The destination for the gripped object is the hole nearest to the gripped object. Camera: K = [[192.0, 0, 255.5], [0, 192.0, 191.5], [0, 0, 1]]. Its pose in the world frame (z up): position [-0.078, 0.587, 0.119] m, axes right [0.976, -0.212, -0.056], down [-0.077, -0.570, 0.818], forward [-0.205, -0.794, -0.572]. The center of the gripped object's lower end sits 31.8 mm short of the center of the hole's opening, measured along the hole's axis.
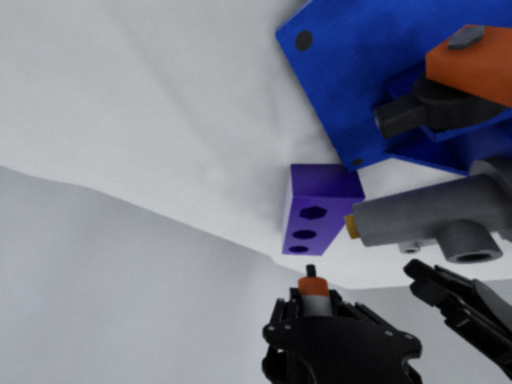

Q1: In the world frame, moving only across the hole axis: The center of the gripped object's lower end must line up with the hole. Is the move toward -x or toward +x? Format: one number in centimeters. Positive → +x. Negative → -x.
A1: -0.3
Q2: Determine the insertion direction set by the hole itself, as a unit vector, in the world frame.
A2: [0.00, 0.00, -1.00]
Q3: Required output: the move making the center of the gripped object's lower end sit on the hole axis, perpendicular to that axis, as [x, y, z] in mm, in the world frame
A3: [-3.1, 0.0, 0.0]
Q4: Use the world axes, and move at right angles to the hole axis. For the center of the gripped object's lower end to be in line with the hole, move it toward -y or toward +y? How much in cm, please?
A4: Can't tell exactly from this view: somewhere between 1.0 cm -y and 0.2 cm +y. A closer look or another angle would help.
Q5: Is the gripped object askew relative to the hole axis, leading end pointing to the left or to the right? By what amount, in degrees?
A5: 0 degrees
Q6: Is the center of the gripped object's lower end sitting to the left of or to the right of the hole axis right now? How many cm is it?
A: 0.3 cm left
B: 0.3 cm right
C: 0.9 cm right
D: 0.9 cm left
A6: B
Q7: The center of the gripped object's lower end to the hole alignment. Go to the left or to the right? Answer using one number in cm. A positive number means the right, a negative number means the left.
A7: -0.3
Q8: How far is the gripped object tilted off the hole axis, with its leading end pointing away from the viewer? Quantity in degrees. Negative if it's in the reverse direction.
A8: 0
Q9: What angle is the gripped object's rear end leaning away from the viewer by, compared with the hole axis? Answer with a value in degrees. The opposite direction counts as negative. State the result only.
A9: 0
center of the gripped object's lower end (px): [310, 265]
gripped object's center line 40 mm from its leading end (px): [315, 313]
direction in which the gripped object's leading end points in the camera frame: [0.05, -0.81, 0.58]
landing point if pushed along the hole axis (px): [307, 234]
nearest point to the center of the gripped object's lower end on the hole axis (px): [307, 265]
